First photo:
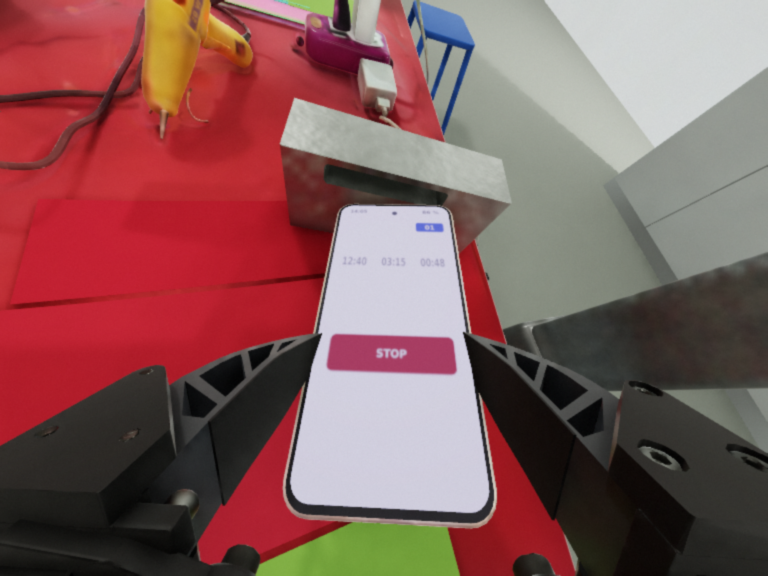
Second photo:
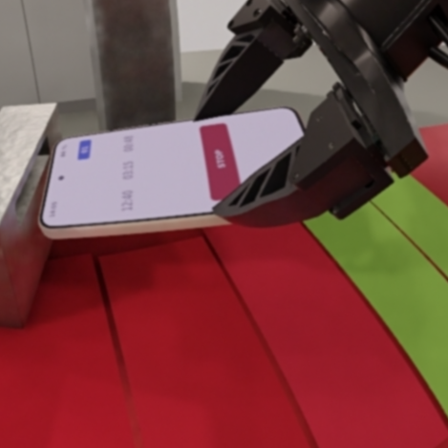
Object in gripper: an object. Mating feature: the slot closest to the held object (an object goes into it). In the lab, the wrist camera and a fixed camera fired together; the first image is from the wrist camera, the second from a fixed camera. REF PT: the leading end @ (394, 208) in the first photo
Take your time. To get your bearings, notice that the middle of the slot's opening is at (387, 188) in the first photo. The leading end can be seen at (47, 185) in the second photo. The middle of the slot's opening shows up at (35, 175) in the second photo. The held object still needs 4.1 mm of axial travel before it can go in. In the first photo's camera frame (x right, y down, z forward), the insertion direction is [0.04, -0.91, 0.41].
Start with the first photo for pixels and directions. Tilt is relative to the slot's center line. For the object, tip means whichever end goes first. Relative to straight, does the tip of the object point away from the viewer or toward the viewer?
away
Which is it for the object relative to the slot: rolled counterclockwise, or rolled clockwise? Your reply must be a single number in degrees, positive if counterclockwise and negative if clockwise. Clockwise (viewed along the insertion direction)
16.1
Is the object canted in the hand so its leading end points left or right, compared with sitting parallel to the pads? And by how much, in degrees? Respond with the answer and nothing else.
Right, 0.3°
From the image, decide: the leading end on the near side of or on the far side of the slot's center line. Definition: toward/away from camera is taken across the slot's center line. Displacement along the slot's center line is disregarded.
Far side
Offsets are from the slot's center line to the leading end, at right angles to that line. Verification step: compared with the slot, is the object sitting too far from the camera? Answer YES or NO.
YES
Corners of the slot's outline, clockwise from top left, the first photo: (324, 163), (449, 194), (439, 209), (323, 182)
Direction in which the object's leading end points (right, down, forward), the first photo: [0.04, -0.84, 0.53]
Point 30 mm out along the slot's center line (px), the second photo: (84, 174)
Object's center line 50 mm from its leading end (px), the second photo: (125, 176)
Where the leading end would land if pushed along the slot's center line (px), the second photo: (41, 185)
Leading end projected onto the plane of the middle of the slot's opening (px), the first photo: (394, 204)
